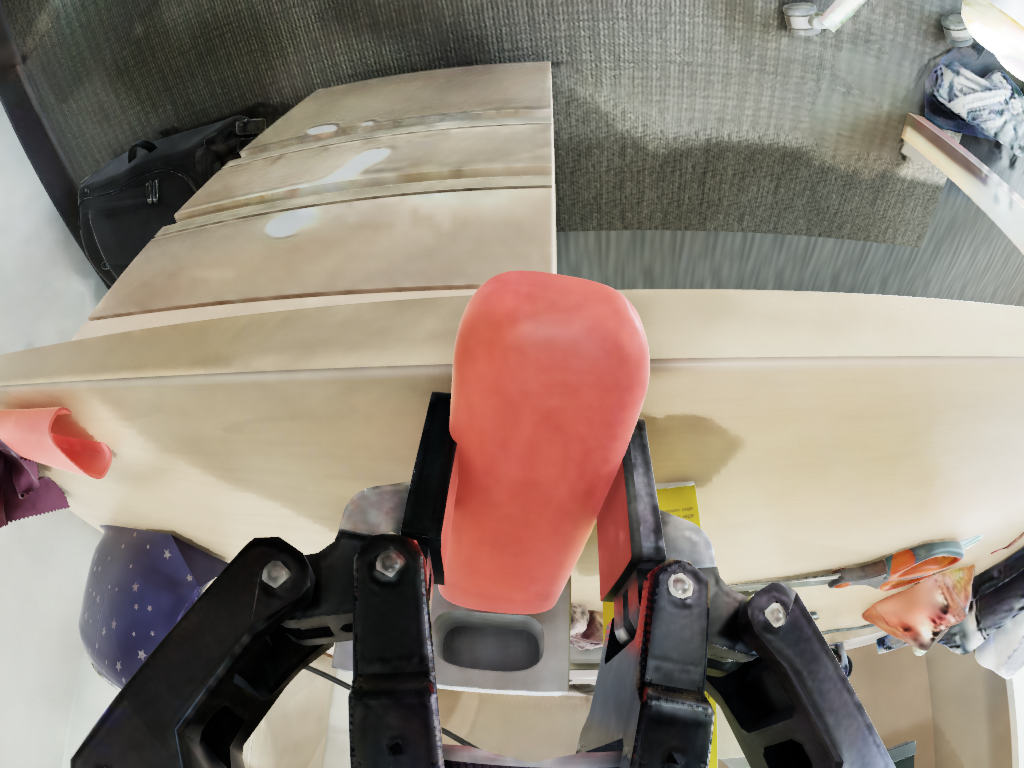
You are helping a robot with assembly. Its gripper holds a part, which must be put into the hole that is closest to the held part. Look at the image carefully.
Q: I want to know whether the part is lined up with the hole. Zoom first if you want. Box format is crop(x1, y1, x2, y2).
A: crop(180, 138, 810, 768)
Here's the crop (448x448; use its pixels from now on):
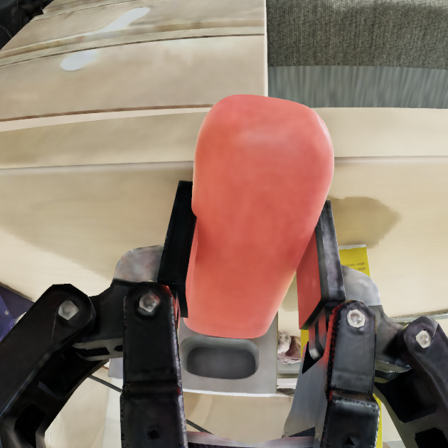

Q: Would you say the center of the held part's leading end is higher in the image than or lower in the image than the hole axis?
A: higher

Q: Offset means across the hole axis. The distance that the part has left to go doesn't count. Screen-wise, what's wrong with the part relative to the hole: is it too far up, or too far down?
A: It's too far up on the screen.

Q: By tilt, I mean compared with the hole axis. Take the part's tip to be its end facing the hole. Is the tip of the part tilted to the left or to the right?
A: The tip is tilted to the left.

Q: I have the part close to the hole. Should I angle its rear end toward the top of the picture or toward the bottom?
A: Bottom
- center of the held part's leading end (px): (226, 317)
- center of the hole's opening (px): (218, 358)
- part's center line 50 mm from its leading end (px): (240, 264)
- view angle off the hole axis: 9 degrees
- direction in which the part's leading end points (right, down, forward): [-0.12, 0.73, 0.67]

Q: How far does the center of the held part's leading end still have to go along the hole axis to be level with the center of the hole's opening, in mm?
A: Can't tell exactly from nearly end-on: roughly 14 to 34 mm. A look from the side would help.
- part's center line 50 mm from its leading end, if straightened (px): (223, 281)
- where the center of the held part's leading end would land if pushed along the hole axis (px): (227, 326)
